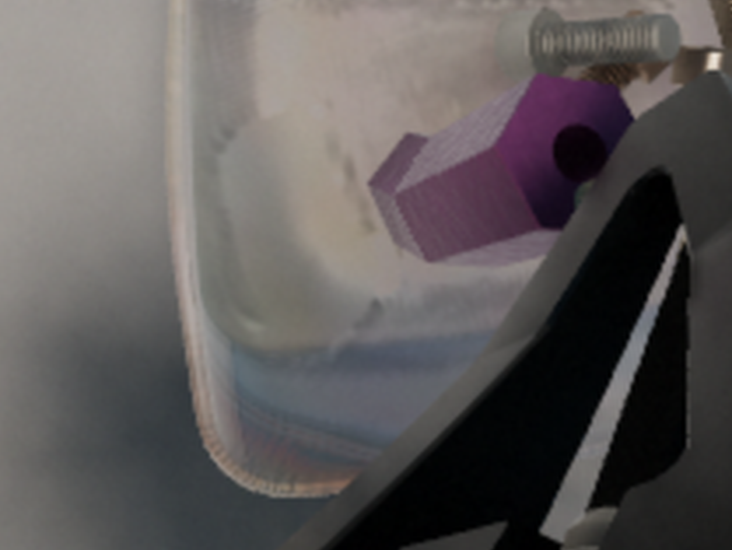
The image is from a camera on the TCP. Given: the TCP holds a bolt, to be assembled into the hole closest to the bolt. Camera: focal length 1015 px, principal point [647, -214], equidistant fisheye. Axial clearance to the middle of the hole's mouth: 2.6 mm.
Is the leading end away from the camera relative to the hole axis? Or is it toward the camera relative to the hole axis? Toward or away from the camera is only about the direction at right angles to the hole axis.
toward
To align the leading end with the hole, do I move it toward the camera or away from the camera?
away
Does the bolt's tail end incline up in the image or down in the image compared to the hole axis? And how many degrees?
Can't tell exactly from this view: somewhere between 11° up and 24° down. I'd look again from closer, or from another side.
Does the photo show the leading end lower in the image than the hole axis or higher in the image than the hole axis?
lower
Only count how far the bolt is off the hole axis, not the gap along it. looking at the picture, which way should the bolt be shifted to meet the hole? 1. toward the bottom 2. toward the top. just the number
2
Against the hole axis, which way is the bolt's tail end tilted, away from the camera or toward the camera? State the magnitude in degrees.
Can't tell exactly from this view: somewhere between 12° toward and 22° away. A closer look or another angle would help.
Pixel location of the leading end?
[589, 204]
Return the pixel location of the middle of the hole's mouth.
[580, 153]
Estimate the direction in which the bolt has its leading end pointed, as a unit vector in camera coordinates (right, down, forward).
[-0.65, 0.46, 0.61]
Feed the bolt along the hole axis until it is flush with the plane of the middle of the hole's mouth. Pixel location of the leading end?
[580, 208]
